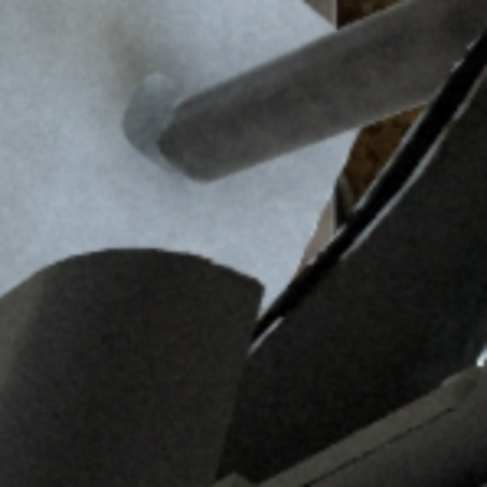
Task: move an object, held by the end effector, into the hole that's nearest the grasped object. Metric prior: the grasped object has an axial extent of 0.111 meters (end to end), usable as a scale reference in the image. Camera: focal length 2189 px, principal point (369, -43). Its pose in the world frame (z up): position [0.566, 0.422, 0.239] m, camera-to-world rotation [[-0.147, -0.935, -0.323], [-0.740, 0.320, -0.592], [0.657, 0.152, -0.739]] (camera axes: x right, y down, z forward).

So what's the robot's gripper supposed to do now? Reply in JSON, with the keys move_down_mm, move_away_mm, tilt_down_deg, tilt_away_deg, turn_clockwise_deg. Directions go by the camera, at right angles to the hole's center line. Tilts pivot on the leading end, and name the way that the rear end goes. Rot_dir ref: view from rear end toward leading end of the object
{"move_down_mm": -2.6, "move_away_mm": 0.4, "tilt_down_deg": -1, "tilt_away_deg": 0, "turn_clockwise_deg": 0}
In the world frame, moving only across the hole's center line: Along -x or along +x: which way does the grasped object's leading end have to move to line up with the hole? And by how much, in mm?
+x, 2.3 mm
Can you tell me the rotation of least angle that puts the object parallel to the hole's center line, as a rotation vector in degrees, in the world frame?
[0, 1, 0]
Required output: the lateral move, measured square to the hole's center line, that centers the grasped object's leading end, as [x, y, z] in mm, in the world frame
[2.3, -0.4, -1.1]
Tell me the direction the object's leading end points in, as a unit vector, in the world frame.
[-0.42, 0.09, -0.90]
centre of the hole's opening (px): (166, 123)
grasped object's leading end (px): (190, 143)
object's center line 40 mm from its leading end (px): (463, 31)
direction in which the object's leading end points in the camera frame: [-0.60, 0.28, 0.75]
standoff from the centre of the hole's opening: 2.7 mm
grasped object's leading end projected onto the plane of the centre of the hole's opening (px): (174, 149)
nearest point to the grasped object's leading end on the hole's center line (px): (182, 116)
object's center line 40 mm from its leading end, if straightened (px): (459, 27)
